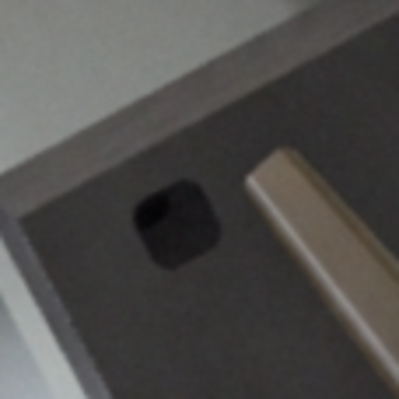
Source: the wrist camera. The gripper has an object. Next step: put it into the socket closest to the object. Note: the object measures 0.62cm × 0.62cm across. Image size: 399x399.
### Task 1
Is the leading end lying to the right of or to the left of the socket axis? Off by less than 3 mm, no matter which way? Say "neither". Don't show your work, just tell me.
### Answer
Right
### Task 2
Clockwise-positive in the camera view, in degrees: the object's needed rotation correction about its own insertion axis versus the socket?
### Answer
16°
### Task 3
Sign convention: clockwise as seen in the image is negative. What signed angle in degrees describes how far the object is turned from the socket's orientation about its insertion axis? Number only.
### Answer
16
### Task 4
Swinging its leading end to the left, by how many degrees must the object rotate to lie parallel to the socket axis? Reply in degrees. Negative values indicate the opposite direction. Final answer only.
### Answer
5
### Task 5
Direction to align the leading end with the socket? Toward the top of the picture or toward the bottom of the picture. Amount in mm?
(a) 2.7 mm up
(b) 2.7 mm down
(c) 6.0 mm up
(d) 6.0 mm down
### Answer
d
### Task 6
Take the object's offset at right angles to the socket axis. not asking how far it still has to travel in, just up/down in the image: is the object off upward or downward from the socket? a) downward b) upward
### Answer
b
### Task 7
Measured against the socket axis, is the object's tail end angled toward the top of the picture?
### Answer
No
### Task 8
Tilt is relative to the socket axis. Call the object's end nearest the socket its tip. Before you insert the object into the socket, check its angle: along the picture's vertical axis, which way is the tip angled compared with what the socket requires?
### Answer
Up
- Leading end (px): x=283, y=186
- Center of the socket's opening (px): x=177, y=224
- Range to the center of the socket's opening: 32.4 cm
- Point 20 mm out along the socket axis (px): x=216, y=245
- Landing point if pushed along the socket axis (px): x=229, y=164
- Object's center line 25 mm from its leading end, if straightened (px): x=345, y=212
